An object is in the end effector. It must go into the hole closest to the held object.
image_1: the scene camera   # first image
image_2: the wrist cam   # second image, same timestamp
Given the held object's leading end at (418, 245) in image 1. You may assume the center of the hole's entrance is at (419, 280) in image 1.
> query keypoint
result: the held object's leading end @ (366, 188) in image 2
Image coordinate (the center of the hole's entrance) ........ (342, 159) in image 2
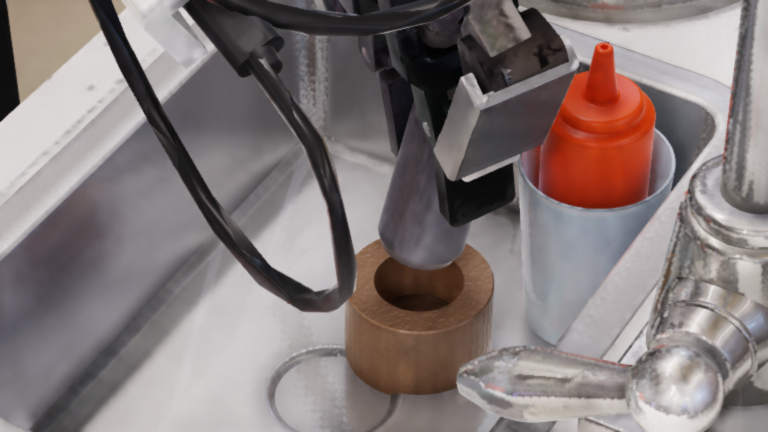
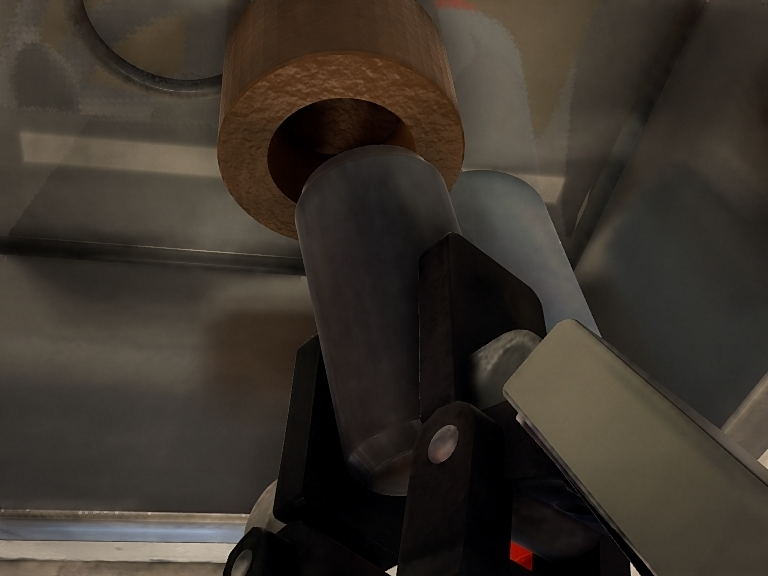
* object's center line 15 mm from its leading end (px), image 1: (429, 208)
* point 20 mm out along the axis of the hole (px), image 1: (419, 232)
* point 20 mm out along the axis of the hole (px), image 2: (347, 232)
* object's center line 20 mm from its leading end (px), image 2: (390, 279)
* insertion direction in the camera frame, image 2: [-0.08, -0.74, 0.67]
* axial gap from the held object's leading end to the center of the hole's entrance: 0.0106 m
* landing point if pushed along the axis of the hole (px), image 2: (362, 151)
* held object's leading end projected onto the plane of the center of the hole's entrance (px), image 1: (417, 270)
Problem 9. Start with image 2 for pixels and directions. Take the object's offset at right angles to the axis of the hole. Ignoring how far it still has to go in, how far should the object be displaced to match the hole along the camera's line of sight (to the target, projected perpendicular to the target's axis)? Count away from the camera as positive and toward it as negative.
+1.7 mm
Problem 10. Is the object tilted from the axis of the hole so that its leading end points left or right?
left
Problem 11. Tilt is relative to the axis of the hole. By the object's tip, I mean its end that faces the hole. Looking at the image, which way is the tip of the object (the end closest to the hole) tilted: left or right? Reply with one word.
left
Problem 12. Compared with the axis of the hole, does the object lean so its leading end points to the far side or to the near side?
near side
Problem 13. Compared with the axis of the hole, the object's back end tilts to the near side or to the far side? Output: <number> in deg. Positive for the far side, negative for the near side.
11
